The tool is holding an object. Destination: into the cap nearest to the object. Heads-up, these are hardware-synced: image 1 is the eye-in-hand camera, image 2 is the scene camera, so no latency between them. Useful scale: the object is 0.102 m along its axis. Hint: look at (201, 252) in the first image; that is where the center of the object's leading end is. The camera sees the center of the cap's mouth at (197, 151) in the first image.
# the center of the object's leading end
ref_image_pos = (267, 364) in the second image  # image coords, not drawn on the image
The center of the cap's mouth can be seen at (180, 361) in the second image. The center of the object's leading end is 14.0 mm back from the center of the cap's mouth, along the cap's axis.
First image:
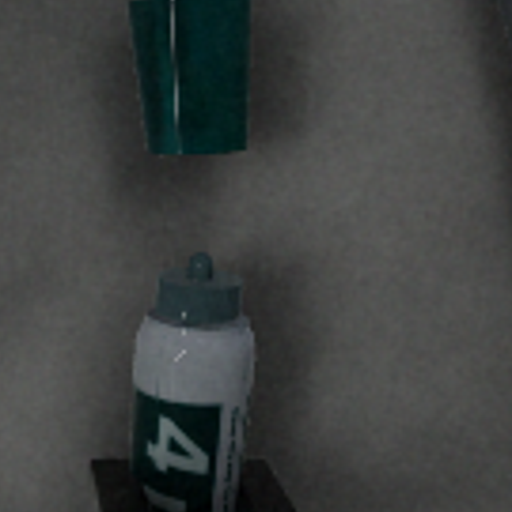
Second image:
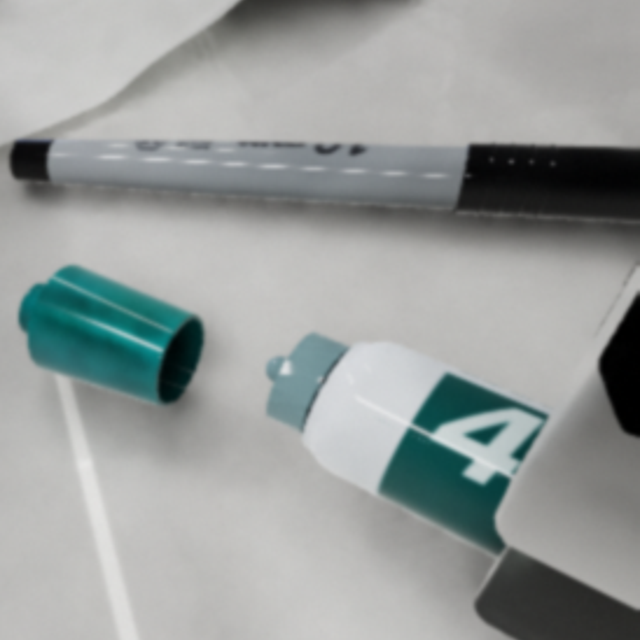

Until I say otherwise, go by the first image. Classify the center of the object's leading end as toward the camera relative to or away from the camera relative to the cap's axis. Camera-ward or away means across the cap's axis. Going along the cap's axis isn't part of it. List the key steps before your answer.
The first image: leading end at (201, 252), cap at (197, 151)
The second image: leading end at (267, 364), cap at (180, 361)
Let g be the gap along the axis, d the offset away from the first image's camera, and s the offset to the right in the first image
s ≈ -0.1 mm
In the first image it looks 14.5 mm out along the axis: 1.0 g - 0.07 d = 14.5
In the second image it looks -3.6 mm across the axis (down is positive): 0.53 d - 0.85 s = -3.6
Solving: g = 14.0 mm, d = -7.0 mm
Answer: Toward
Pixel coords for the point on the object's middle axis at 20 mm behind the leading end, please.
(192, 384)
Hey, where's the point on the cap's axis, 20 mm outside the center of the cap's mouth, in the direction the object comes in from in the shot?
(203, 284)
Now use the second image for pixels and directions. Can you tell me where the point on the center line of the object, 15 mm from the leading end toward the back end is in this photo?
(375, 415)
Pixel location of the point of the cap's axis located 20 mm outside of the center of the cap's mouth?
(309, 408)
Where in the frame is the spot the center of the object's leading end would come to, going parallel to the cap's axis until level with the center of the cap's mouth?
(175, 332)
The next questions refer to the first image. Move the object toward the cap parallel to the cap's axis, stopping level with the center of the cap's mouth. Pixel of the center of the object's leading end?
(197, 154)
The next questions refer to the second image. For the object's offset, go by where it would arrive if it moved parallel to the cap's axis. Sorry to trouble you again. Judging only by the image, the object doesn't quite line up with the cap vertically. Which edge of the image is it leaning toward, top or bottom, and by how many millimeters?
Top, 3.7 mm
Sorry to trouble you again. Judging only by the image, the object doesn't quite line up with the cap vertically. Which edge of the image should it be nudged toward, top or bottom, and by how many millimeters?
Bottom, 3.7 mm
